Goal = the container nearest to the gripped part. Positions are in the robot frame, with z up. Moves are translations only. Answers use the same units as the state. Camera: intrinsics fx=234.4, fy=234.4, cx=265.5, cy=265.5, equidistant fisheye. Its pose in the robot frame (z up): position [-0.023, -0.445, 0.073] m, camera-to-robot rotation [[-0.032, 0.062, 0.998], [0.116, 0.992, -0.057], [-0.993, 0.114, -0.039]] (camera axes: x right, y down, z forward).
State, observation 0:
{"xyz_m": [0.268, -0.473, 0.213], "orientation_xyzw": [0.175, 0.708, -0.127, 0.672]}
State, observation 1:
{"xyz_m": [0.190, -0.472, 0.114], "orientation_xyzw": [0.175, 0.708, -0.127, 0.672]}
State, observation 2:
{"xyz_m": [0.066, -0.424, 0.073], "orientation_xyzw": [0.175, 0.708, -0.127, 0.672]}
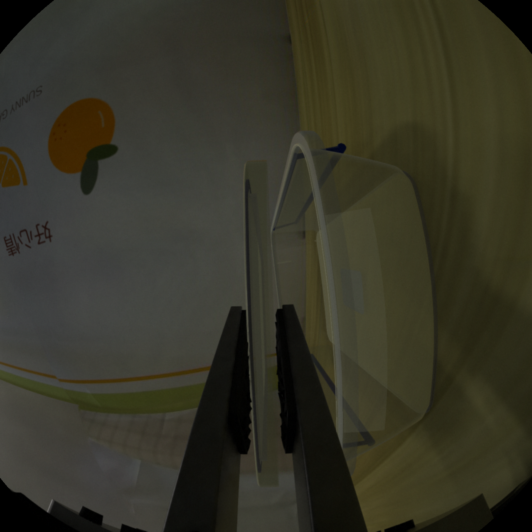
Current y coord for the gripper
-0.424 m
